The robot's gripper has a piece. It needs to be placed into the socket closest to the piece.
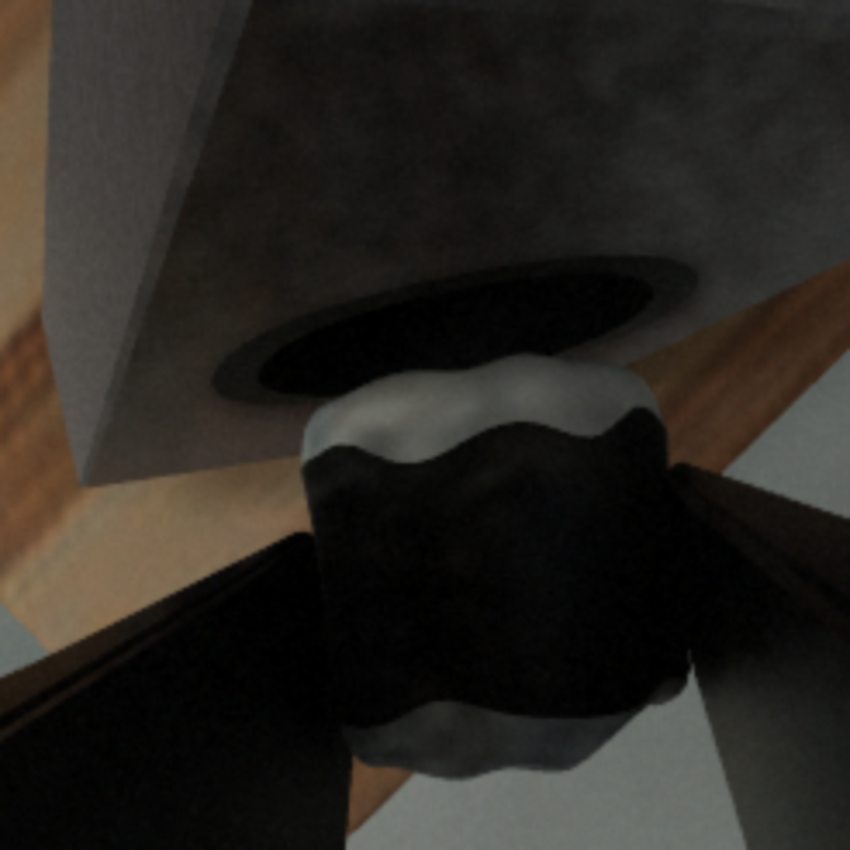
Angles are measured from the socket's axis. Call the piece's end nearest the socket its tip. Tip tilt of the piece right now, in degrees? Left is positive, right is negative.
-6°

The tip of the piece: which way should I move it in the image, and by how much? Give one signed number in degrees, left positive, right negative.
6°

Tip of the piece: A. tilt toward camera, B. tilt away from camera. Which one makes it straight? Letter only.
A

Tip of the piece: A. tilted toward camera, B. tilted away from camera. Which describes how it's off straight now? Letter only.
B

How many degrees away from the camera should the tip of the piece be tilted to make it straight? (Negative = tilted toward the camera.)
-6°
